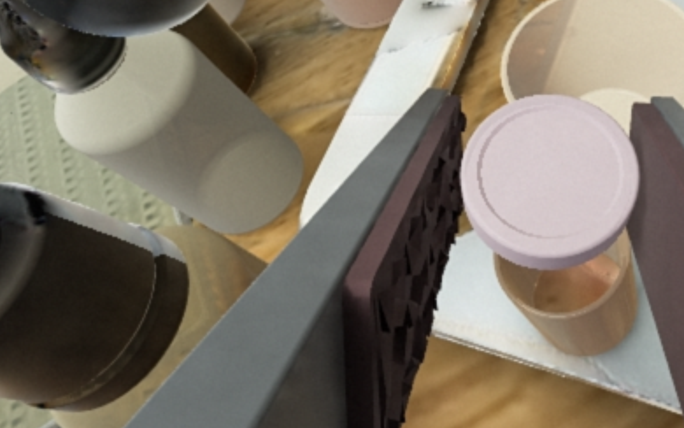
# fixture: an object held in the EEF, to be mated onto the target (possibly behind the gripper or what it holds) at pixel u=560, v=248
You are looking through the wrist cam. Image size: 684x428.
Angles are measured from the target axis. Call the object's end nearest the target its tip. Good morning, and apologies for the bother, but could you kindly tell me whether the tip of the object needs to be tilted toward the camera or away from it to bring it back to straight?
Toward
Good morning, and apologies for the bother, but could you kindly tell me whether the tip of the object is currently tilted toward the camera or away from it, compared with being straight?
Away
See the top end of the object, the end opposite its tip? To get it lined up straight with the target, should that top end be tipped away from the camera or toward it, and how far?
Away from the camera, 6 degrees.
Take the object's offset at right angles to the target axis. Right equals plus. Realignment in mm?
-1.8 mm
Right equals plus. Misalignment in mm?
1.8 mm
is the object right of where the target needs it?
yes
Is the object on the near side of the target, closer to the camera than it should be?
No
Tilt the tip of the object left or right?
Right
